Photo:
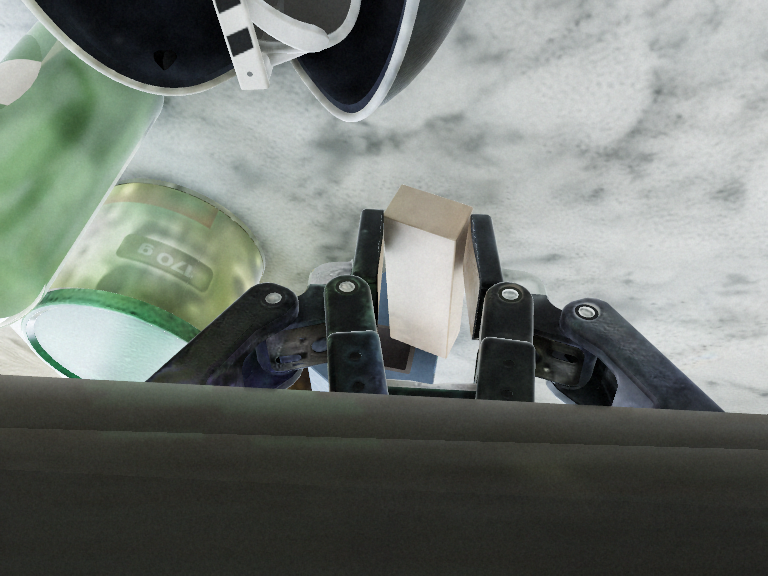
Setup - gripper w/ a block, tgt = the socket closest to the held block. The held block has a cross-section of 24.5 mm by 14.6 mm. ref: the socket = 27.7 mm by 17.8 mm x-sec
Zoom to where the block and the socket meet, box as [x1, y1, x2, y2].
[270, 170, 520, 420]
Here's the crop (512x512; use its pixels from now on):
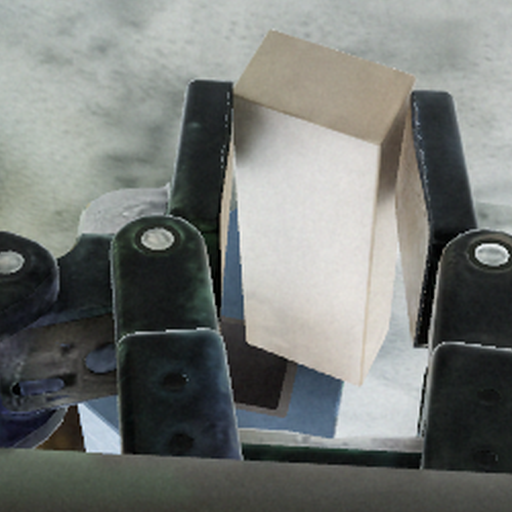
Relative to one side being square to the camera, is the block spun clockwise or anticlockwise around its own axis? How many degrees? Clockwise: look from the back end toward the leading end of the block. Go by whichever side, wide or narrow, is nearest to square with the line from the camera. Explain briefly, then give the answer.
Across its leading end, its midline runs from x=260, y=314 to x=375, y=358
Square to the camera, that would run from x=255, y=334 to x=380, y=337
So it's rolled about 22° clockwise
Final answer: Clockwise, 22°
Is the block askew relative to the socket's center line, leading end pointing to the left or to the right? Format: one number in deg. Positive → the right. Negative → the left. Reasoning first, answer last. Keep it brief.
Leading end at x=317, y=336
50 mm back along its center line: x=320, y=184
If it were straight, that would be at x=337, y=181
The difference has a component of 16.0 px to the left
At about 6.05 px/mm, that's 16.0 / 6.05 = 2.6 mm
Its back end leans asin(2.6 / 50) = 3° that way, so its leading end points to the right
Final answer: 3
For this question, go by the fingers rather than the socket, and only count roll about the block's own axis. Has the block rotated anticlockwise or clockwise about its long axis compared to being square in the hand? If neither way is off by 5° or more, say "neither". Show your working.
Across its leading end, its midline runs from x=260, y=314 to x=375, y=358
Square in the fingers, that would run from x=255, y=334 to x=380, y=337
So it's rolled about 23° clockwise
Final answer: Clockwise
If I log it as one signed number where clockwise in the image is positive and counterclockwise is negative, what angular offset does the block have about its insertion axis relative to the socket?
13°
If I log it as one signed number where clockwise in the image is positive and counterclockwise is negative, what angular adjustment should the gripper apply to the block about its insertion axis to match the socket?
-13°
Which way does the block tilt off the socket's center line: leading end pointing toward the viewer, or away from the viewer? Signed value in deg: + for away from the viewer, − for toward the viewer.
1
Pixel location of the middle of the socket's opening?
x=218, y=359
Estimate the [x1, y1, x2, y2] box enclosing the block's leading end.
[245, 285, 389, 389]
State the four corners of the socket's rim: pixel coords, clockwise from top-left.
x=162, y=310, x=293, y=335, x=277, y=410, x=141, y=383
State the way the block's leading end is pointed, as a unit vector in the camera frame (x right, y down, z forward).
[0.04, 0.56, 0.83]
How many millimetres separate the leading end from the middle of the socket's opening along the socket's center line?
10.6 mm
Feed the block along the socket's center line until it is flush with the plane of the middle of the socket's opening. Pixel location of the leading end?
x=314, y=362
